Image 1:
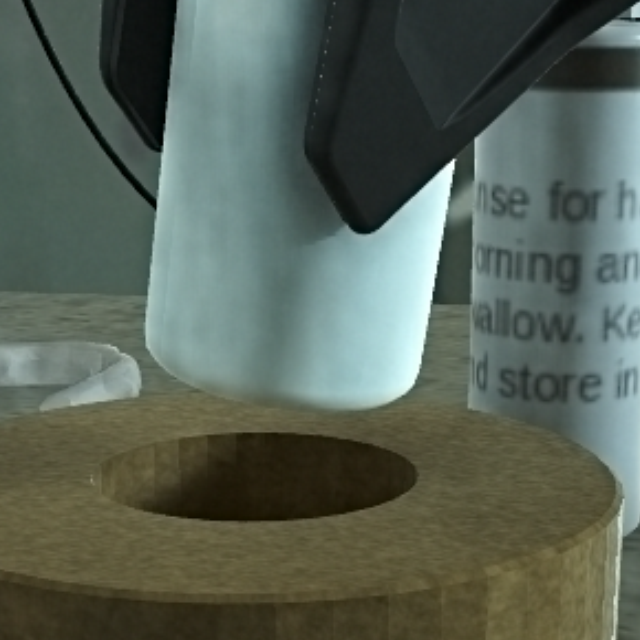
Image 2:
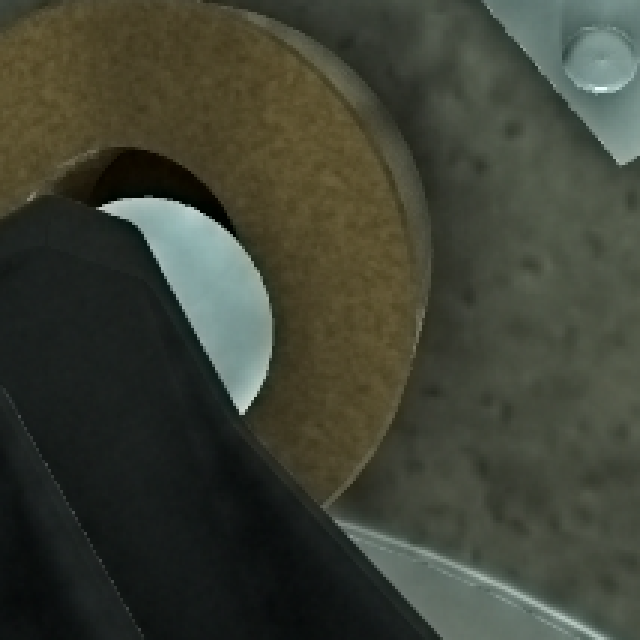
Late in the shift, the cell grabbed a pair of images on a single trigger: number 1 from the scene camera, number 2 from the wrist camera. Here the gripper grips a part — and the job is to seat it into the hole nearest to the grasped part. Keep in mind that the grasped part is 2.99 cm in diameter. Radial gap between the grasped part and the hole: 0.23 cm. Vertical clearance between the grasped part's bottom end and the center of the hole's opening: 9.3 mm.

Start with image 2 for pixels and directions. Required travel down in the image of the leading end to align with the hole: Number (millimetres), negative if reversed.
-2

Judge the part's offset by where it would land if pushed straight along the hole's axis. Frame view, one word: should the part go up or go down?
up

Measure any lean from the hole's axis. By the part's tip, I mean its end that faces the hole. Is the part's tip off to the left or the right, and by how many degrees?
The right, 5°

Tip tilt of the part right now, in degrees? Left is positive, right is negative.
-5°

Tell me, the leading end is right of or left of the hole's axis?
right

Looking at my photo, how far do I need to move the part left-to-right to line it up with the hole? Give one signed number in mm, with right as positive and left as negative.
-9 mm

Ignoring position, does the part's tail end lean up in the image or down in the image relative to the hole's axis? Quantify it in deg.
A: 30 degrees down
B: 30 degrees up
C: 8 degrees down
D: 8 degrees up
C

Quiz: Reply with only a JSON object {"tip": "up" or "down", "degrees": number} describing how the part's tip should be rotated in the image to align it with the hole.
{"tip": "down", "degrees": 8}

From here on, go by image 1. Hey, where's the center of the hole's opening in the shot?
(256, 473)

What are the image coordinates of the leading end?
(280, 369)

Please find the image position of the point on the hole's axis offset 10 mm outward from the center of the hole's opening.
(254, 380)

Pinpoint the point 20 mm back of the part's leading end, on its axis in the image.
(304, 187)

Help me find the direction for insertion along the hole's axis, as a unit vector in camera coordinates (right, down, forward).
[-0.01, 0.94, 0.35]

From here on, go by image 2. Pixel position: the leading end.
(163, 308)

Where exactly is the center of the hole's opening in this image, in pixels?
(122, 273)

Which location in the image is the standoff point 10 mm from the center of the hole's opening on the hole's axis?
(96, 288)

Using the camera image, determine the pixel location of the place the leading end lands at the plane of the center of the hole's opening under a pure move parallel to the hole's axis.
(183, 293)

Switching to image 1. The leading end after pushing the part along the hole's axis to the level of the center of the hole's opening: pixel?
(281, 452)

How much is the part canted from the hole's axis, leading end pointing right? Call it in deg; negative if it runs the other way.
-8

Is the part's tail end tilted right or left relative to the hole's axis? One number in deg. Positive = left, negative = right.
-8
